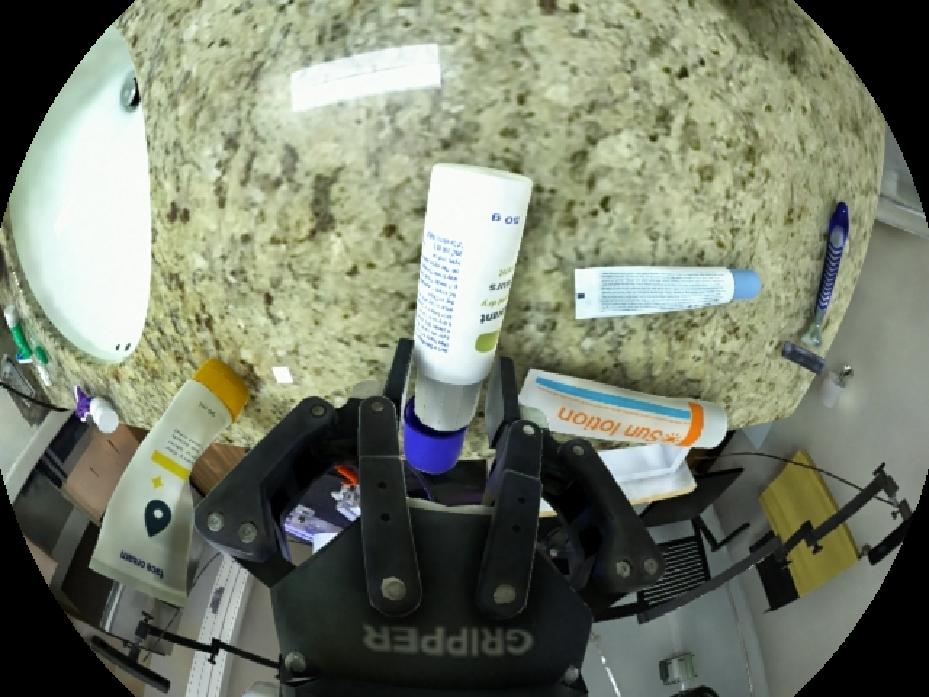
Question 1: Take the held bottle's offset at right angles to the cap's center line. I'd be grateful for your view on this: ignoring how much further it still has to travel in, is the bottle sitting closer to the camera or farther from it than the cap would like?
closer
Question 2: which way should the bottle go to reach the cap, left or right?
left
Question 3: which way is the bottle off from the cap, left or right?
right
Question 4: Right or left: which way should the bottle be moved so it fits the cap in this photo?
left
